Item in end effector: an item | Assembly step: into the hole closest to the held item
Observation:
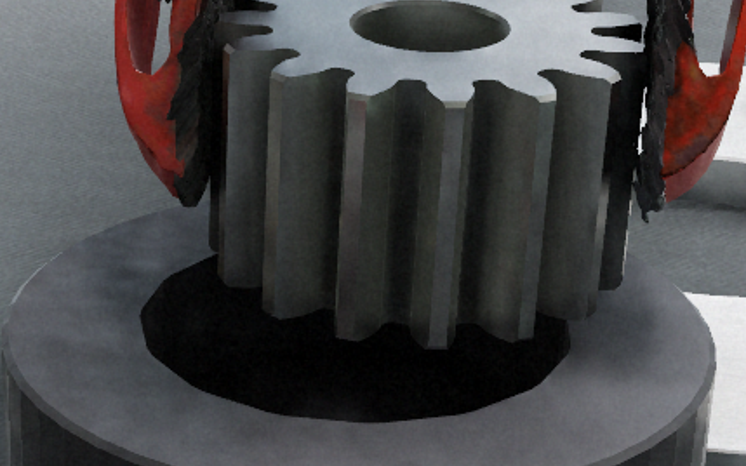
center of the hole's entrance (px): (353, 321)
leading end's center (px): (413, 257)
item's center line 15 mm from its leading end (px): (423, 121)
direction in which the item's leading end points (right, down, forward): [0.00, 0.89, 0.46]
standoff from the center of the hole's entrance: 3.7 mm
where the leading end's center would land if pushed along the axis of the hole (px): (412, 289)
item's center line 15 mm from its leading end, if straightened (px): (420, 120)
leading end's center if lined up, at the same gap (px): (354, 288)
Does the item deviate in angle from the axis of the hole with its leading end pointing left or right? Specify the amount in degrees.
1° left
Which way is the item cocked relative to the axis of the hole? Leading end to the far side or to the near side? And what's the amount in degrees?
1° to the far side
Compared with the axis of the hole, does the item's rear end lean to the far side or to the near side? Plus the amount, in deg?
1° to the near side
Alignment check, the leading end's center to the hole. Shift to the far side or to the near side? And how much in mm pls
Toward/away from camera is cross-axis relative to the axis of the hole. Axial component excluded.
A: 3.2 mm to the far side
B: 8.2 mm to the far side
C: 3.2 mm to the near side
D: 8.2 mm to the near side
D
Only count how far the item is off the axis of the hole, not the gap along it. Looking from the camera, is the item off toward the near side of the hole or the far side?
Far side
